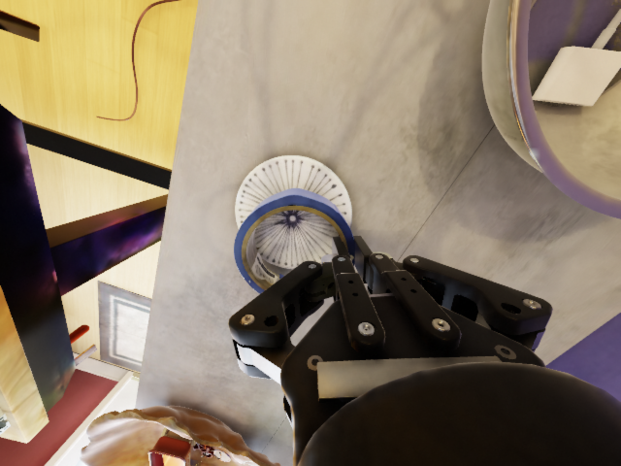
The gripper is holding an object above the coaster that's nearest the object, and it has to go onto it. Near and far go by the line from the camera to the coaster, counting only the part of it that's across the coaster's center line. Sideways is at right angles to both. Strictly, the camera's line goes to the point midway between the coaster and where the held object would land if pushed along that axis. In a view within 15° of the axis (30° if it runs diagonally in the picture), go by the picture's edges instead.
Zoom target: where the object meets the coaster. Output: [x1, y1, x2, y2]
[180, 100, 420, 340]
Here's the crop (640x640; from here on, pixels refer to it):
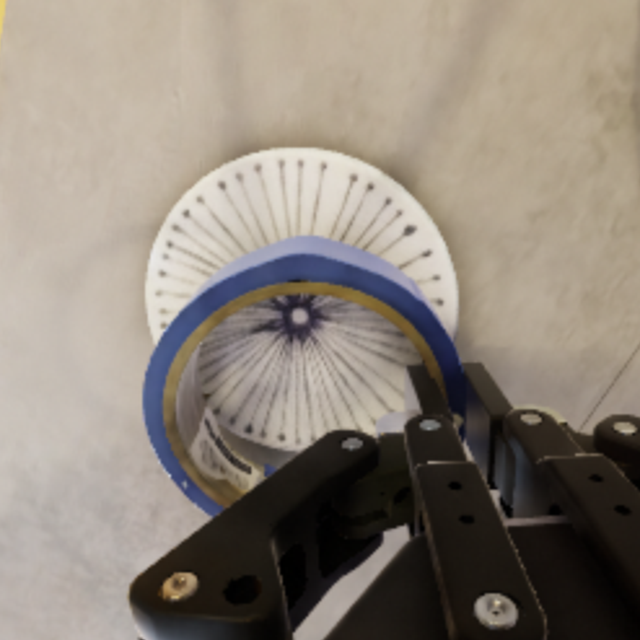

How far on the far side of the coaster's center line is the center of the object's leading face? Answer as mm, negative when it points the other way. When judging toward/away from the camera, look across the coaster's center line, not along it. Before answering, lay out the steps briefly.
Leading end at [310, 378], coaster at [299, 318]
Gap along the axis ≈ 5.1 mm
Pushed straight on, it lands at [312, 372]
Its miss has a component of 46.2 px further from the camera
Scale that way ≈ 2.75 px/mm
Offset = 46.2 / 2.75 = 16.8 mm
Final answer: 16.8

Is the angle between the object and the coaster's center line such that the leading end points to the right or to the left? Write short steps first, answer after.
Leading end at [310, 378]
20 mm back along its center line: [308, 407]
If it were straight, that would be at [302, 406]
The difference has a component of 6.5 px to the right
At about 3.34 px/mm, that's 6.5 / 3.34 = 1.9 mm
Its back end leans asin(1.9 / 20) = 5° that way, so its leading end points to the left
Final answer: left

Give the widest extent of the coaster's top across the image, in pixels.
319 px

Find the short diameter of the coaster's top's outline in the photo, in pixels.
297 px

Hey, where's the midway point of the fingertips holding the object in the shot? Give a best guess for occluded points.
[443, 393]

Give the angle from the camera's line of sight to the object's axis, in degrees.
26°

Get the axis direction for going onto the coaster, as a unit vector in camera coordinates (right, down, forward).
[0.07, -0.38, 0.92]

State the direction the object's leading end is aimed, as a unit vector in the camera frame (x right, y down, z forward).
[-0.03, -0.39, 0.92]
